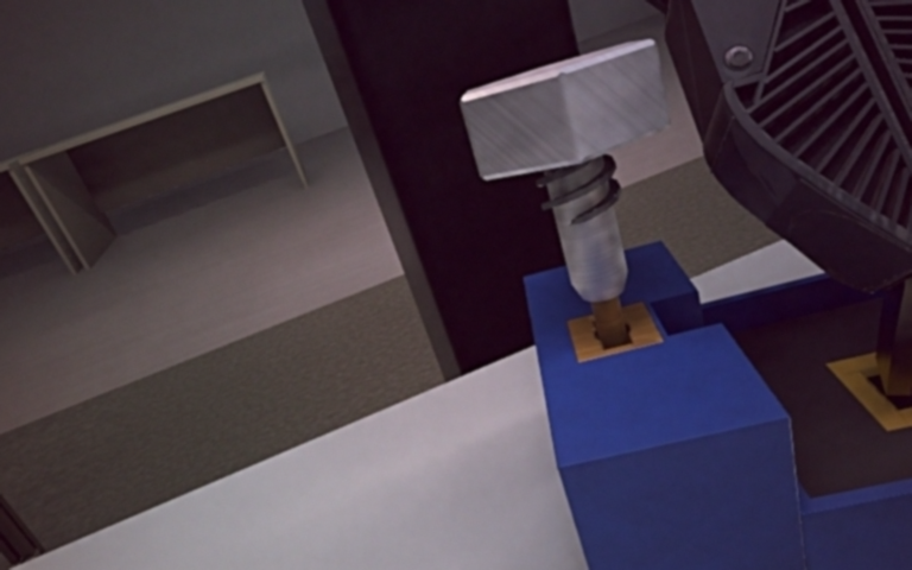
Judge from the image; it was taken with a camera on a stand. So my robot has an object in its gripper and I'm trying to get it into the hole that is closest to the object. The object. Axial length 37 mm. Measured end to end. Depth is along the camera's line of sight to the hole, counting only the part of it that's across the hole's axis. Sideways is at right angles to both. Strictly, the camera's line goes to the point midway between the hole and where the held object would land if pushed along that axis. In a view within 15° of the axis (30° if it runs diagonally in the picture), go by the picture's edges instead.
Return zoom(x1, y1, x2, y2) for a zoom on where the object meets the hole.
zoom(682, 260, 912, 490)
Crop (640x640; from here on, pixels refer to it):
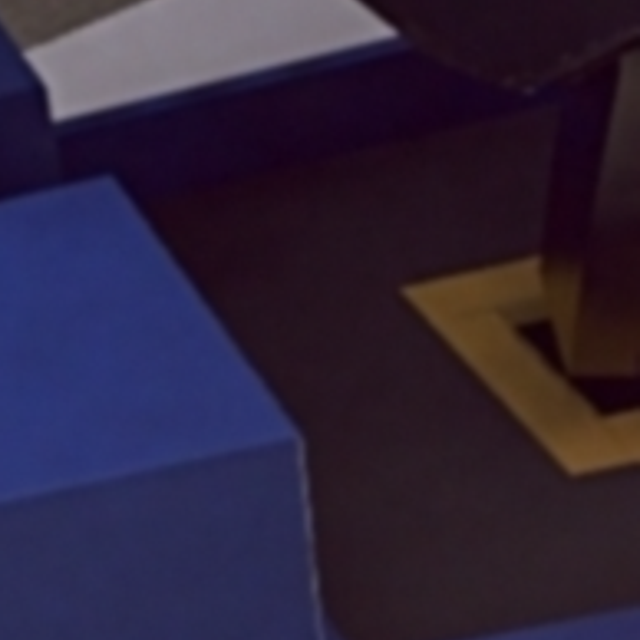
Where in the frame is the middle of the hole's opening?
(593, 347)
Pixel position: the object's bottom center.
(585, 321)
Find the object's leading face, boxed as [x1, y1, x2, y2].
[538, 270, 636, 376]
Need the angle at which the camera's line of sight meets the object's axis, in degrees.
45
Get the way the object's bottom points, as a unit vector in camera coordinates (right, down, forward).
[0.30, 0.78, 0.55]
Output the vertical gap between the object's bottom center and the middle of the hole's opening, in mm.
5
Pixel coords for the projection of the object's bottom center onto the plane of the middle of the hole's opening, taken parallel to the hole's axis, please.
(586, 371)
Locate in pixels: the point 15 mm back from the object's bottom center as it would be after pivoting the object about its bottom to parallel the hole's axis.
(582, 161)
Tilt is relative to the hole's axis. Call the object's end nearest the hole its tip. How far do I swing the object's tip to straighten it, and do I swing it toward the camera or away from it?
8°, toward the camera
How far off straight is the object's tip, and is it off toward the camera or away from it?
8°, away from the camera
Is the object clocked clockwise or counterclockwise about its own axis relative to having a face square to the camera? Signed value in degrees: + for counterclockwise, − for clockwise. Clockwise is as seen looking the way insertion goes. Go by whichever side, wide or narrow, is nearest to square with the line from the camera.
14
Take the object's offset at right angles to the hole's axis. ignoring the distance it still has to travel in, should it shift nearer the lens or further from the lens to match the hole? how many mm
further from the lens, 3 mm
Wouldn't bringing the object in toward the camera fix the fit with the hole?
No
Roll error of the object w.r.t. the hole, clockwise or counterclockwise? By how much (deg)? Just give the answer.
19° clockwise
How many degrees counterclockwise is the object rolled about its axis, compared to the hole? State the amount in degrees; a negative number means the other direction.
-19
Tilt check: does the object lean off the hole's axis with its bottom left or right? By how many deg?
4° left
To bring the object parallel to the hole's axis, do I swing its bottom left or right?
right
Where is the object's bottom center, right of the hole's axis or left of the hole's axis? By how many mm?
1 mm left
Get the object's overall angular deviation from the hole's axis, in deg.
9
